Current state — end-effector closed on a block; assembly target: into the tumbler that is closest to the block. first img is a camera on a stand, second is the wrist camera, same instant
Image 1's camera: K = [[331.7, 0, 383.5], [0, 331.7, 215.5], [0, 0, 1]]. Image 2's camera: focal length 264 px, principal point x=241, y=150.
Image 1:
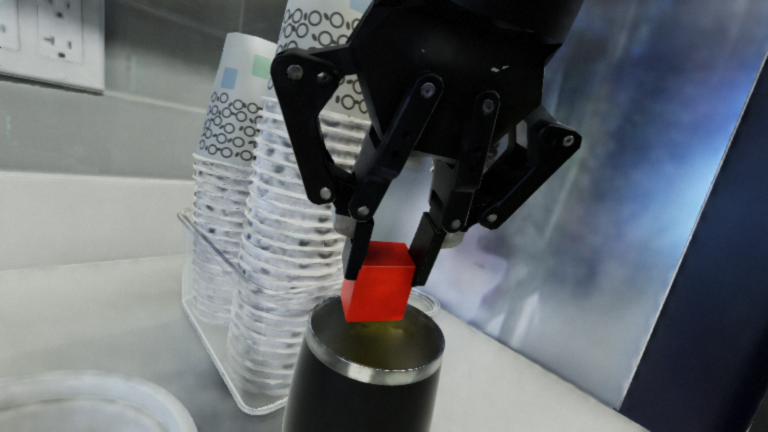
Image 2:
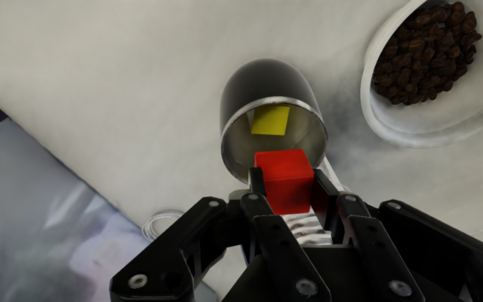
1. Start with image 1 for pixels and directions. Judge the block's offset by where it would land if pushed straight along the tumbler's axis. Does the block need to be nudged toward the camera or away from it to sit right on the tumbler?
Toward it

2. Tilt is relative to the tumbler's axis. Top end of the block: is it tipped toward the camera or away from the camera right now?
toward

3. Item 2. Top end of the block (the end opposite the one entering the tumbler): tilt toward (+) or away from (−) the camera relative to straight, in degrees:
3.0°

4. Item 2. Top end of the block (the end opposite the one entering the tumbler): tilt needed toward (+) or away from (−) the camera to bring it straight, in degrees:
-3.0°

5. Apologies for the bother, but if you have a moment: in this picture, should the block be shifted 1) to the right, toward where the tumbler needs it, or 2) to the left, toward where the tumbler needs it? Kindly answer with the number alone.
1

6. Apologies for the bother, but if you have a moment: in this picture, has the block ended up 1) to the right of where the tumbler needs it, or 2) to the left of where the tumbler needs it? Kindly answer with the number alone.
2

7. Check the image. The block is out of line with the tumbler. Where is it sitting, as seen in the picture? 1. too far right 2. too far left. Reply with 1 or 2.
2
